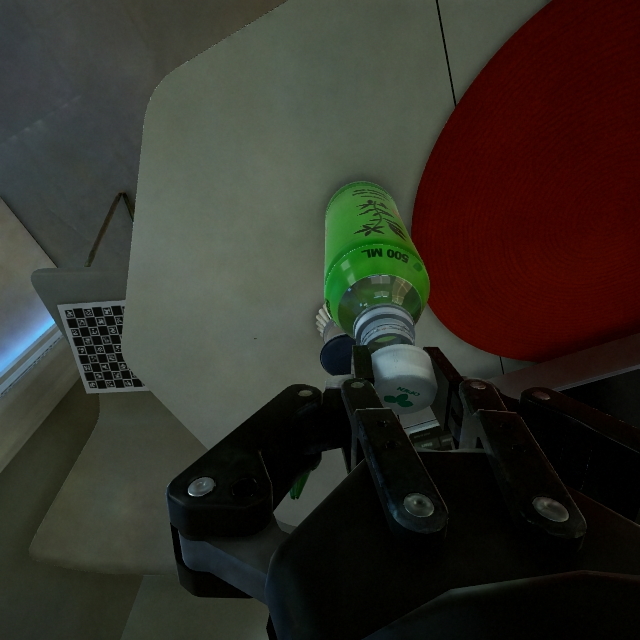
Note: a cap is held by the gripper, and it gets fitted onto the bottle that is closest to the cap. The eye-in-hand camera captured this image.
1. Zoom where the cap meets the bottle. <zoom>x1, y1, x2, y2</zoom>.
<zoom>320, 310, 450, 440</zoom>
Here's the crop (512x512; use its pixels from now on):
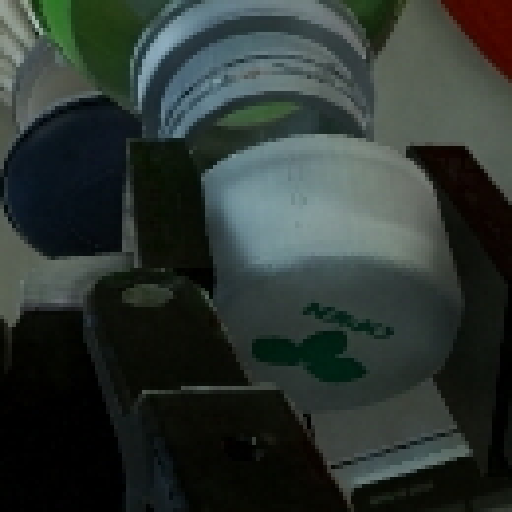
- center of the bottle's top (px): [270, 171]
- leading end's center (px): [304, 217]
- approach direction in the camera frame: [0.02, -0.57, 0.82]
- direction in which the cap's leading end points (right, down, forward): [0.02, -0.68, 0.73]
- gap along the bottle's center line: 12.5 mm
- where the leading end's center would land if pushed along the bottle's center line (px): [288, 148]
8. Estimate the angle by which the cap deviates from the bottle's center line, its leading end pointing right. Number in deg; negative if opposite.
2
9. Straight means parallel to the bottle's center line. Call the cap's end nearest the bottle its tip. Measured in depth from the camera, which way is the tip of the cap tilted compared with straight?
Toward the camera
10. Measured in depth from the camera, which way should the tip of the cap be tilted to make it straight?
Away from the camera
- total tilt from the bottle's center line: 8°
